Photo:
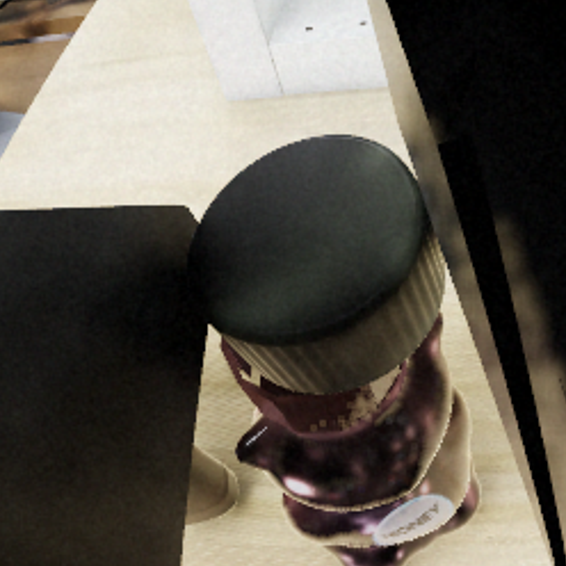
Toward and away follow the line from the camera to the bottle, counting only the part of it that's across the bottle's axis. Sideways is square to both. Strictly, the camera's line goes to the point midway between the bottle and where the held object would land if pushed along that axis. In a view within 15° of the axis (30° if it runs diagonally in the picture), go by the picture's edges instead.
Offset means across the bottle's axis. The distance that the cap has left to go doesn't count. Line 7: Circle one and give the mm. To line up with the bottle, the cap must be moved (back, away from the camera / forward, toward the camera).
Back, away from the camera, 5.0 mm

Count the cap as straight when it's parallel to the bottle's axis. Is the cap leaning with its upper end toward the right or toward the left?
Its upper end is leaning toward the left.

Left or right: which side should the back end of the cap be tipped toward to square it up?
Right

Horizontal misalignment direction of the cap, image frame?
right

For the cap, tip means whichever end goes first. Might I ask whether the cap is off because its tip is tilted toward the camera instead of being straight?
No

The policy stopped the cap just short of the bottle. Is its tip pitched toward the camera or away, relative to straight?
Its tip is pitched away from the camera.

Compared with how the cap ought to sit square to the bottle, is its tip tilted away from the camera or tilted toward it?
Away from the camera
